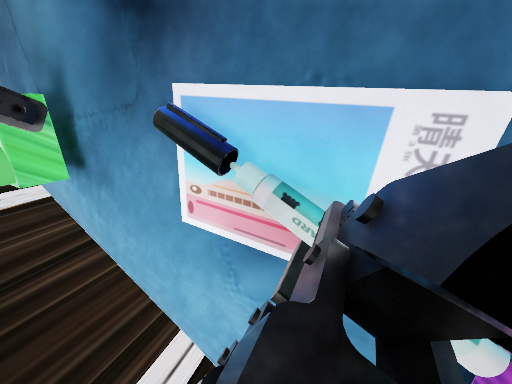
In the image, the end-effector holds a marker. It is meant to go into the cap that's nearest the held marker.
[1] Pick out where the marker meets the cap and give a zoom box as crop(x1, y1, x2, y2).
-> crop(210, 120, 310, 220)
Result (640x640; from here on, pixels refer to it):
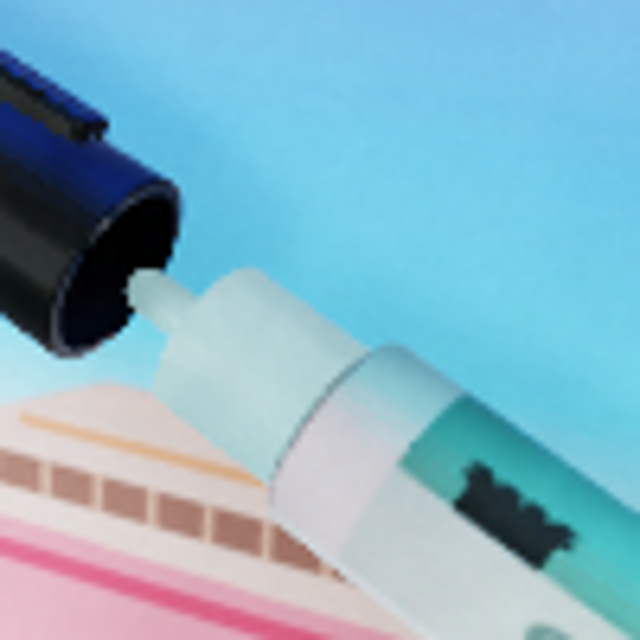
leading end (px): (132, 278)
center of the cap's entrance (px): (118, 273)
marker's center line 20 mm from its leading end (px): (334, 429)
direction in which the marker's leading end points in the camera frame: [-0.77, -0.59, 0.25]
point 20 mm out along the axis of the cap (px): (328, 416)
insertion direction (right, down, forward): [-0.80, -0.56, 0.21]
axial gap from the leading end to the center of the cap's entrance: 1.1 mm
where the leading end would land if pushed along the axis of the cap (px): (121, 271)
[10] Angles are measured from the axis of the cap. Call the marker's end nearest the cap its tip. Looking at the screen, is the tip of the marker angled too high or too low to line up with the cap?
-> Too high
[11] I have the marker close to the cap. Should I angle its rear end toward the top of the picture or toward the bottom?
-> Top
